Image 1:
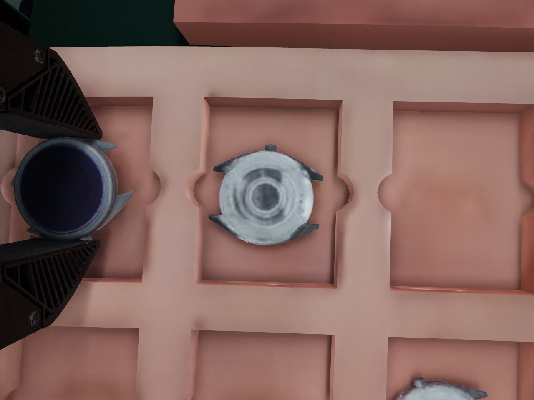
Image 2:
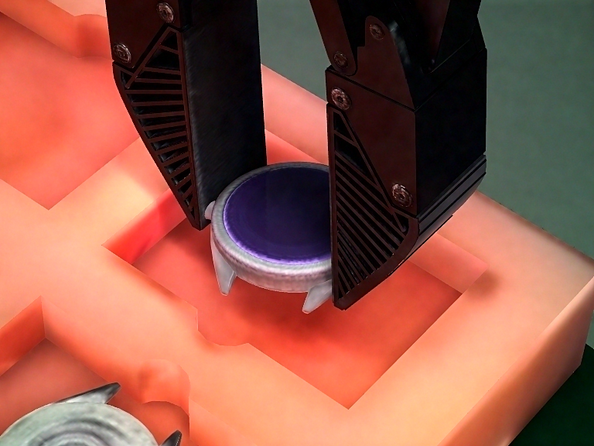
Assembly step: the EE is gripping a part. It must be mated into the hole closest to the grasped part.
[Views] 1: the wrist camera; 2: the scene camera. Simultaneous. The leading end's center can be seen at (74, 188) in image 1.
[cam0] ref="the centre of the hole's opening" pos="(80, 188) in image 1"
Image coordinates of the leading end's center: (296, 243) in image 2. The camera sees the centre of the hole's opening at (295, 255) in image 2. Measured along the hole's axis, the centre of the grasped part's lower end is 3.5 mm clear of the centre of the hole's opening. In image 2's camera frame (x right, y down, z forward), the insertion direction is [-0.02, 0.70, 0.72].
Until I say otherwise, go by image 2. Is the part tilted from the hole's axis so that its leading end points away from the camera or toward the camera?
Toward

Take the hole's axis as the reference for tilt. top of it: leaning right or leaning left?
left

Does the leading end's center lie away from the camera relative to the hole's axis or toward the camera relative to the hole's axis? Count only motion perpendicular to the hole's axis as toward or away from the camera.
Away

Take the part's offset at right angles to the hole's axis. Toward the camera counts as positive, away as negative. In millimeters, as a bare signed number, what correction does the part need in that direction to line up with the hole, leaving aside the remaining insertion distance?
1.0
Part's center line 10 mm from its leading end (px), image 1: (61, 188)
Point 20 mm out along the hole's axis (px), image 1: (56, 184)
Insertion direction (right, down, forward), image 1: [0.06, 0.05, 1.00]
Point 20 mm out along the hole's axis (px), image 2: (296, 199)
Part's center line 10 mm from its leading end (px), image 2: (295, 213)
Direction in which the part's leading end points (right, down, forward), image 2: [0.01, 0.74, 0.68]
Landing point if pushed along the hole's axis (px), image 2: (296, 252)
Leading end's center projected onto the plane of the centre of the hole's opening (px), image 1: (78, 189)
